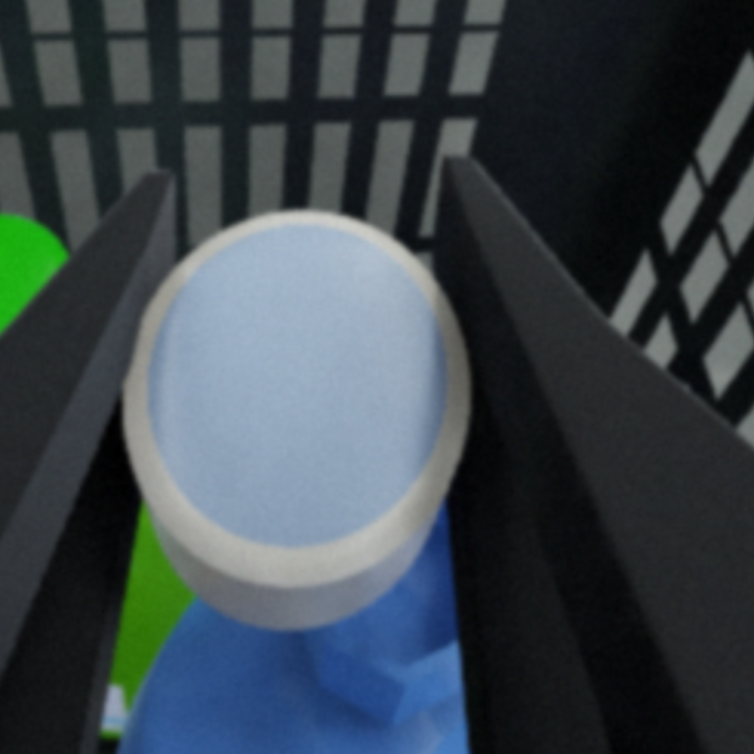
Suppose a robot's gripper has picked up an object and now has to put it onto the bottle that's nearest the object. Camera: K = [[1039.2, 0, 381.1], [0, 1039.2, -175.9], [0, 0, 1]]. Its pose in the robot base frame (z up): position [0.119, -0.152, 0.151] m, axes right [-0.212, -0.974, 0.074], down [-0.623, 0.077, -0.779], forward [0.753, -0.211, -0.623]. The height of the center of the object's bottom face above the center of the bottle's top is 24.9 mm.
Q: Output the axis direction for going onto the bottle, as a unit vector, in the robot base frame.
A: [0.00, 0.00, -1.00]

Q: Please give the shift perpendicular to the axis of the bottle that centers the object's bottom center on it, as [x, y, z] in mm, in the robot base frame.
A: [-3.8, -12.3, 0.0]

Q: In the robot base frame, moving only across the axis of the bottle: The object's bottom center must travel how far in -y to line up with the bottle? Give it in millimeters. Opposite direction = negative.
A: 12

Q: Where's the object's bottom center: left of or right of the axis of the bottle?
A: Left

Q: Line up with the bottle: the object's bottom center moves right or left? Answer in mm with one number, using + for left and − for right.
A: -13

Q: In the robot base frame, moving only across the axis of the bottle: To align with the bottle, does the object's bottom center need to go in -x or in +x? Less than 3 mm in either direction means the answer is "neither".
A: -x

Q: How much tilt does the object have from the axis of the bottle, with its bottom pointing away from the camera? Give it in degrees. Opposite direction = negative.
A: 5
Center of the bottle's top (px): [403, 548]
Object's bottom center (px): [296, 446]
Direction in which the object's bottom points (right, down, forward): [-0.07, 0.72, 0.69]
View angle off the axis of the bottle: 17°
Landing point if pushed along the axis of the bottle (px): [291, 534]
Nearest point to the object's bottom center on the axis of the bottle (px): [425, 462]
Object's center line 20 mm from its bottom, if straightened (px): [302, 353]
